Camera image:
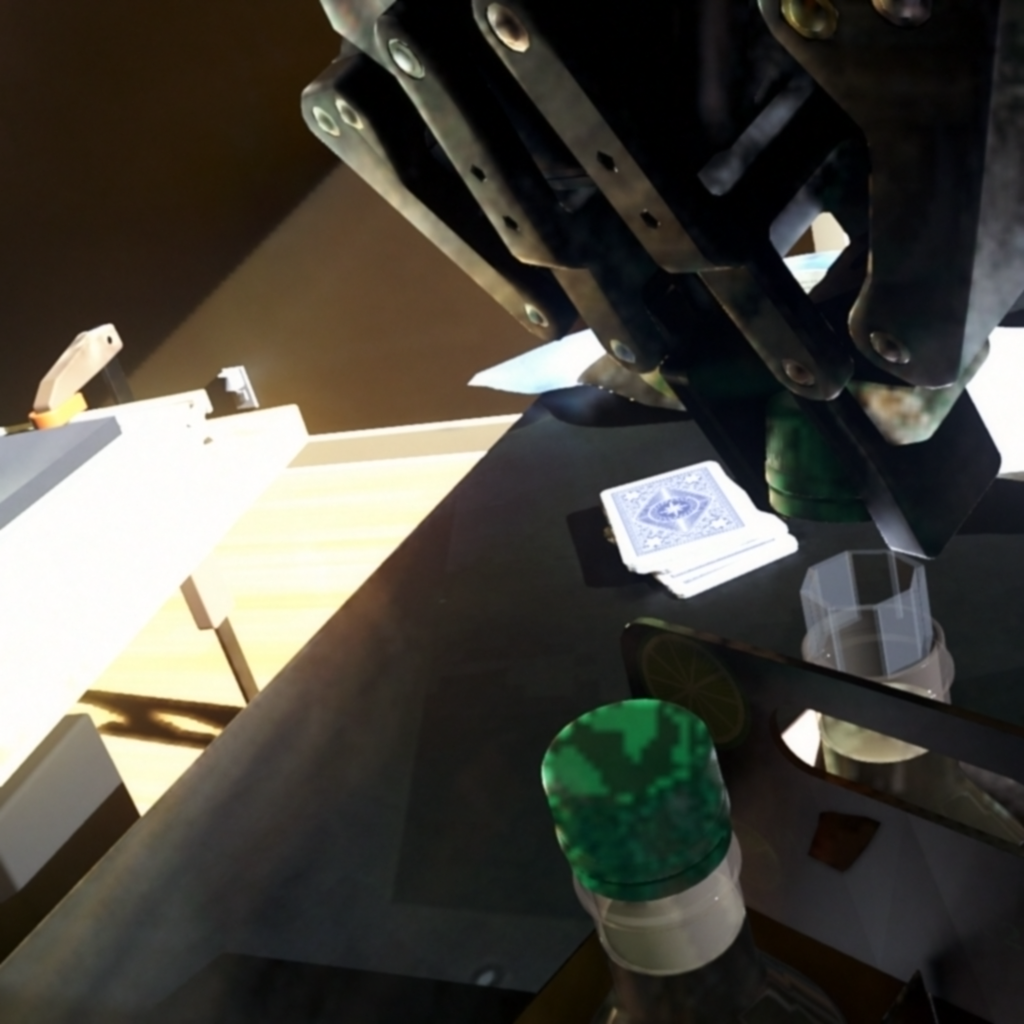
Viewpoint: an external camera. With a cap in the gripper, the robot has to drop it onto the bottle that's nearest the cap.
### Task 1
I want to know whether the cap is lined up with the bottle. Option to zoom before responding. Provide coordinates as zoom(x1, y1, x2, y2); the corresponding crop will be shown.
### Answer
zoom(750, 420, 970, 640)
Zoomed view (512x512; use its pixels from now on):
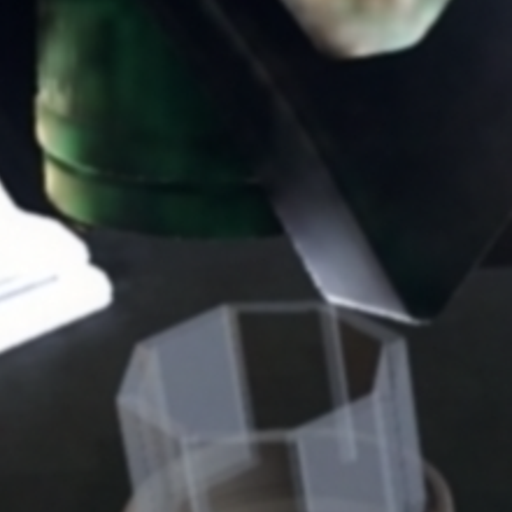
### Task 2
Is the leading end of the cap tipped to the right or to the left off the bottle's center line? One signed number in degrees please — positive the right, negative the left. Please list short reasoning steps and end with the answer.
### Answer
Leading end at (228, 184)
10 mm back along its center line: (224, 47)
If it were straight, that would be at (208, 57)
The difference has a component of 17.9 px to the right
At about 15.0 px/mm, that's 17.9 / 15.0 = 1.2 mm
Its tail end leans asin(1.2 / 10) = 7° that way, so its leading end points to the left
So: -7
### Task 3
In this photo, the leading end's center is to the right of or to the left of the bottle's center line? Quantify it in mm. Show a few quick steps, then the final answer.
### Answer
Leading end at (228, 184), bottle at (261, 369)
Gap along the axis ≈ 15.3 mm
Pushed straight on, it lands at (257, 368)
Its miss has a component of 3.4 px to the left
Scale that way ≈ 14.26 px/mm
Offset = 3.4 / 14.26 = 0.2 mm
So: 0.2 mm left
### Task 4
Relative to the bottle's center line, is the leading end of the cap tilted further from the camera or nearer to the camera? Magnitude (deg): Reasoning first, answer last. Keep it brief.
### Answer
If it were straight, the cap would be seen about 63° from end-on
It's seen about 72° from end-on
Its tail end leans 72 - 63 = 9° further from the camera, so its leading end points nearer to the camera
So: 9° nearer
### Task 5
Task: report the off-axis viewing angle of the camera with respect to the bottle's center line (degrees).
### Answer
59
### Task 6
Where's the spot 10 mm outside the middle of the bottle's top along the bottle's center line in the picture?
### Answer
(242, 250)
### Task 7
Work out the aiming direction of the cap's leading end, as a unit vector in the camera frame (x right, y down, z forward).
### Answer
[0.11, 0.95, 0.29]
